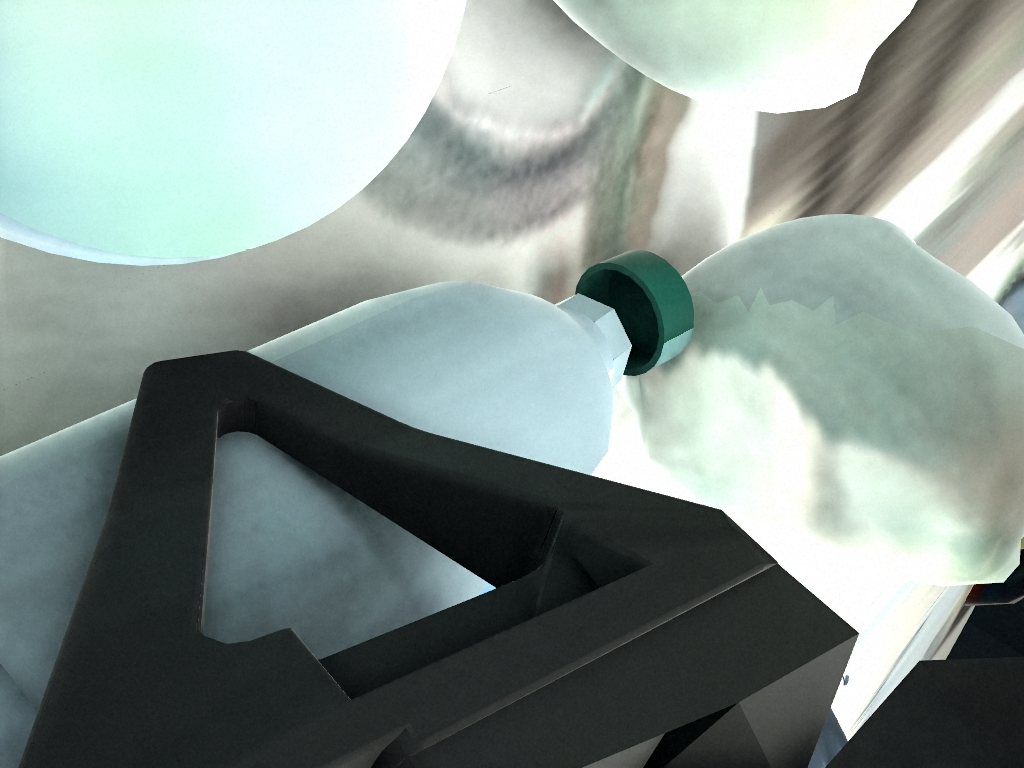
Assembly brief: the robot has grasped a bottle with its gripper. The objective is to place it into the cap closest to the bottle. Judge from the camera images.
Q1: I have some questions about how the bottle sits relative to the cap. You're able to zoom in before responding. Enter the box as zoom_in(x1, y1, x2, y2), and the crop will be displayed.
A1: zoom_in(290, 160, 730, 600)
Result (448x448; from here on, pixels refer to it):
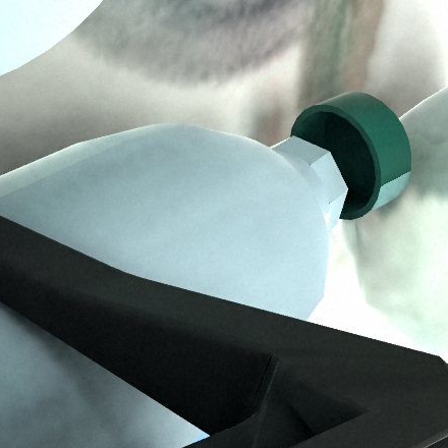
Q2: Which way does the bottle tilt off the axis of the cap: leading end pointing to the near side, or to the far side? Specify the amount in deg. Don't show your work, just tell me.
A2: 16° to the far side
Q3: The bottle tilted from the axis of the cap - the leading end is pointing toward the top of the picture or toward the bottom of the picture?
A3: up
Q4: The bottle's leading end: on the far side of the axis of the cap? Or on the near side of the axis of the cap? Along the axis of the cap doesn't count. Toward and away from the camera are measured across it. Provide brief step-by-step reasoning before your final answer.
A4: Leading end at (300, 186), cap at (332, 163)
Gap along the axis ≈ 11.9 mm
Pushed straight in, it lands at (329, 172)
Its miss has a component of 7.1 px to the far side
Scale that way ≈ 2.43 px/mm
Offset = 7.1 / 2.43 = 2.9 mm
Answer: far side
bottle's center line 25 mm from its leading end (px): (254, 219)
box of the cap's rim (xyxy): [293, 111, 375, 213]
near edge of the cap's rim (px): (368, 145)
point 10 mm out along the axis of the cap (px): (308, 175)
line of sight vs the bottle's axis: 34°
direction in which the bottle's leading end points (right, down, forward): [0.53, -0.37, 0.76]
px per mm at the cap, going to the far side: 2.5
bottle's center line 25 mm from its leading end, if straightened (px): (232, 219)
